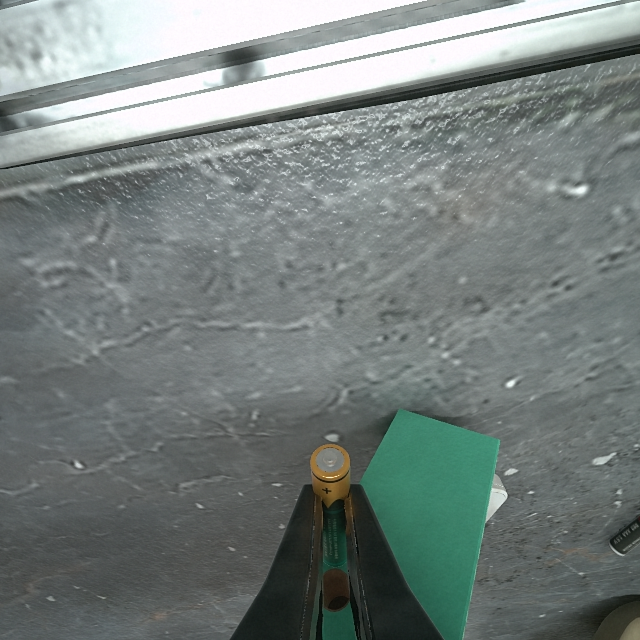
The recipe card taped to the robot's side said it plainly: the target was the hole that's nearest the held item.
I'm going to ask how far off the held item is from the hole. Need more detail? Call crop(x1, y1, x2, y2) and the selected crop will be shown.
crop(250, 440, 450, 640)
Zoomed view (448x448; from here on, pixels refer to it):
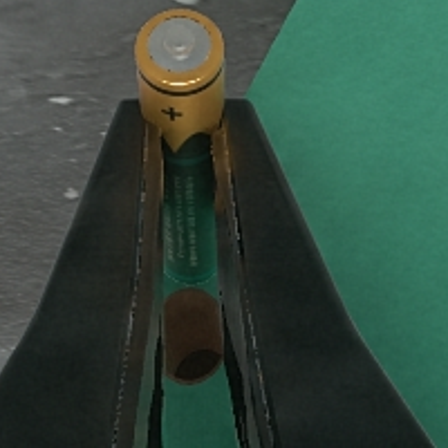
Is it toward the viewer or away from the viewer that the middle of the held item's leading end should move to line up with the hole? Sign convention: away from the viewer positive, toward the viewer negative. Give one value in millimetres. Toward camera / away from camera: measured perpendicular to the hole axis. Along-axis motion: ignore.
-3
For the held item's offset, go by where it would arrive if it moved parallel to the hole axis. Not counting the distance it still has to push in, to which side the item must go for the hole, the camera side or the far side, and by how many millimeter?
To the camera side, 3 mm.
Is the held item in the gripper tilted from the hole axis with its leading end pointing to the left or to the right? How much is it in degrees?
left, 5.4°
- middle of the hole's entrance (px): (189, 333)
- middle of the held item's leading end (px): (190, 246)
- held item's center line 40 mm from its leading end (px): (180, 63)
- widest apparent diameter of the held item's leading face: 79 px
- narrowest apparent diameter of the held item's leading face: 71 px
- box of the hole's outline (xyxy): [153, 291, 225, 380]
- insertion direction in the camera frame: [0.15, 0.87, 0.48]
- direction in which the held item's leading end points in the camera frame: [0.05, 0.88, 0.48]
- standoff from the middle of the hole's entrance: 16 mm
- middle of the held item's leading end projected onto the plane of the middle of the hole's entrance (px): (203, 300)
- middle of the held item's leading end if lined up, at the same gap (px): (174, 281)
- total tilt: 5.6°
